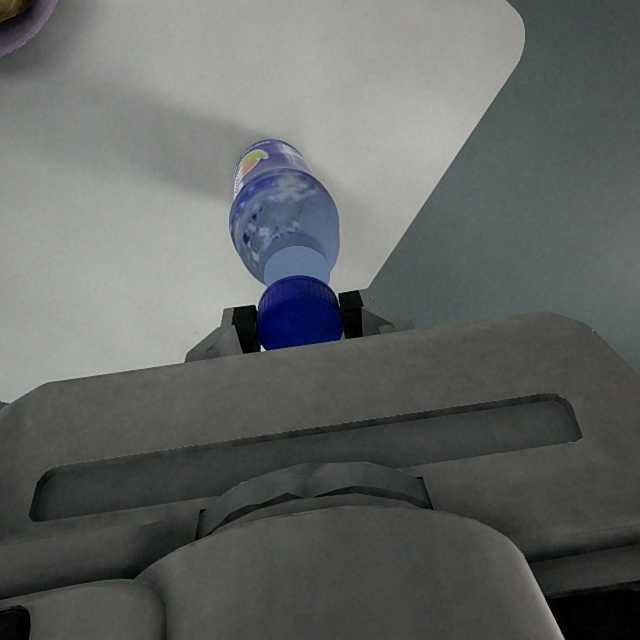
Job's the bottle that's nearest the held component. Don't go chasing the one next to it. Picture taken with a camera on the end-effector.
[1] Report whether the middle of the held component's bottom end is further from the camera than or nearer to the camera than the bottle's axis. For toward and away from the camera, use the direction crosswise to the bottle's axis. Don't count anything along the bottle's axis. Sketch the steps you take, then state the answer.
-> Leading end at (298, 310), bottle at (297, 276)
Gap along the axis ≈ 17.2 mm
Pushed straight on, it lands at (295, 293)
Its miss has a component of 16.2 px further from the camera
Scale that way ≈ 1.66 px/mm
Offset = 16.2 / 1.66 = 9.8 mm
Answer: Further
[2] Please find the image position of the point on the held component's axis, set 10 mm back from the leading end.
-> (300, 322)
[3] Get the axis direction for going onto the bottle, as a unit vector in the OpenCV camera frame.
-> [-0.16, -0.56, 0.81]
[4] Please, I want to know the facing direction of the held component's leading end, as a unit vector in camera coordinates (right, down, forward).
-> [-0.11, -0.57, 0.81]
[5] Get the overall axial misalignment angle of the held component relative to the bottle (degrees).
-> 3
